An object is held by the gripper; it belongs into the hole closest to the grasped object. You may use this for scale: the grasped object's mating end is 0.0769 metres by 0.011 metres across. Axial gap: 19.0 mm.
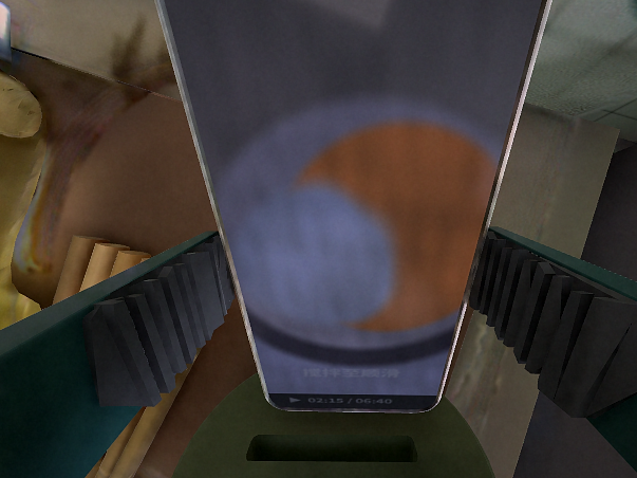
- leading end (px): (350, 402)
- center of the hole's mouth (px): (331, 447)
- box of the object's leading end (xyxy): [280, 390, 423, 414]
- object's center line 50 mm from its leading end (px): (350, 322)
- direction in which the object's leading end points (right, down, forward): [0.03, 0.88, 0.48]
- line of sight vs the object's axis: 30.7°
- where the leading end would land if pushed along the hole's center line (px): (351, 432)
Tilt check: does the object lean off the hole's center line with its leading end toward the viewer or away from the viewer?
away
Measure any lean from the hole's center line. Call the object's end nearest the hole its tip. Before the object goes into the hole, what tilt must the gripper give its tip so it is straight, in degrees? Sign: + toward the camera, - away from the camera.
+11.2°
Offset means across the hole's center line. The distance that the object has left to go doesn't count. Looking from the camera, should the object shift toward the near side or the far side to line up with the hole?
Near side
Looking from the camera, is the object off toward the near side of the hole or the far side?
Far side
